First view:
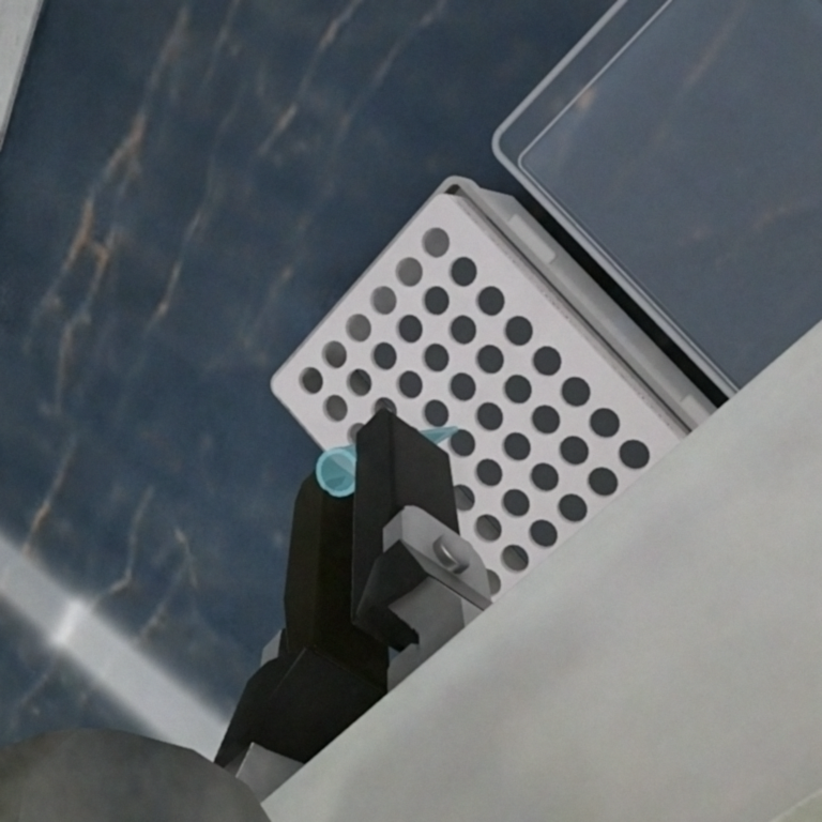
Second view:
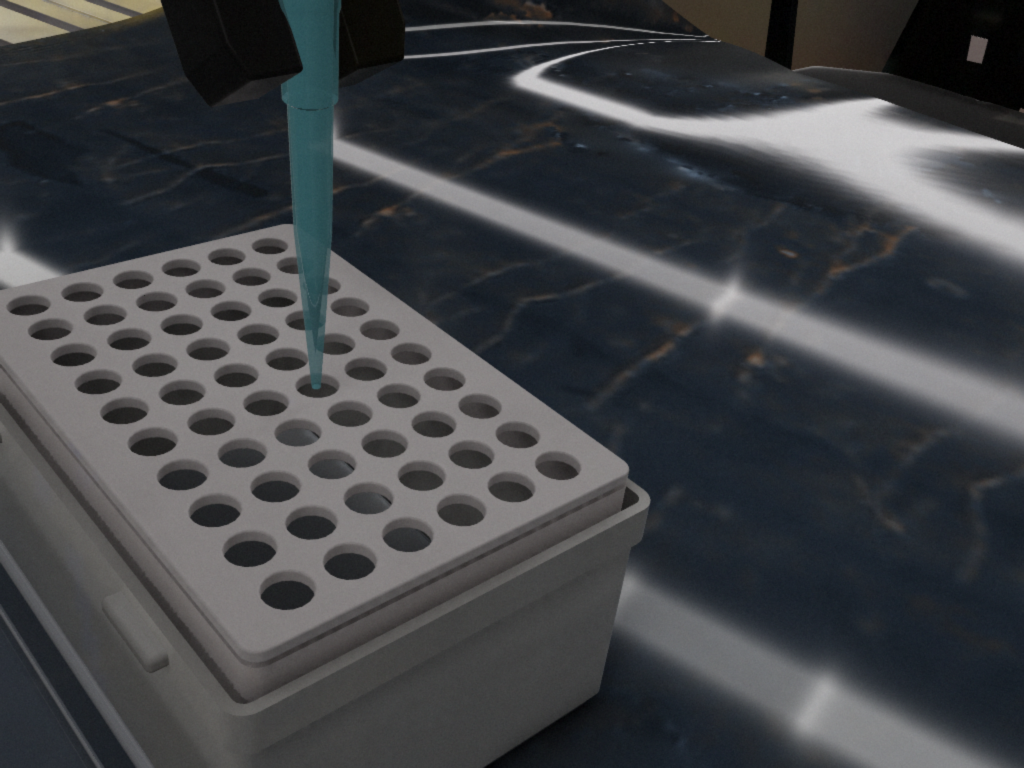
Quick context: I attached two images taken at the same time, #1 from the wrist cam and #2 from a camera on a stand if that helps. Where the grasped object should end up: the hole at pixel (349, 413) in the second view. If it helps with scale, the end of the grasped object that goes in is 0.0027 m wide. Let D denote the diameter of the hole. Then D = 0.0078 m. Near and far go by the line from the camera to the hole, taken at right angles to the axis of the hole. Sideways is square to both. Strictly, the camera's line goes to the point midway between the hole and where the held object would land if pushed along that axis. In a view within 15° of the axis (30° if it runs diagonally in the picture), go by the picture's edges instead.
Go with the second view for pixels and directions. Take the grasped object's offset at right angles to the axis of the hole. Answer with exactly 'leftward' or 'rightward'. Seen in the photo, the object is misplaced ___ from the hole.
leftward
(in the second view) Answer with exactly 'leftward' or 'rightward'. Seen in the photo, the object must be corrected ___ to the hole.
rightward
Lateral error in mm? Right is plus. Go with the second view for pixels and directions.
-6.0 mm
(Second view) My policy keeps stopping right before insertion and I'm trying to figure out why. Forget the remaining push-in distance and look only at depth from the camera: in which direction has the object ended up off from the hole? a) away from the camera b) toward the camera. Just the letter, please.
a
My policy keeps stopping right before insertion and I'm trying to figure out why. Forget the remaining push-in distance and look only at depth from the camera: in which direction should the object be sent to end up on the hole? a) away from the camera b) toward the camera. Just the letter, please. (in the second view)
b
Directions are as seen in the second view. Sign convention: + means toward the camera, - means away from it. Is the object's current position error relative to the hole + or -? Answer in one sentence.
The error is -.
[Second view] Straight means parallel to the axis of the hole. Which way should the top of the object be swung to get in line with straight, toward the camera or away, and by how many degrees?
Away from the camera, 2°
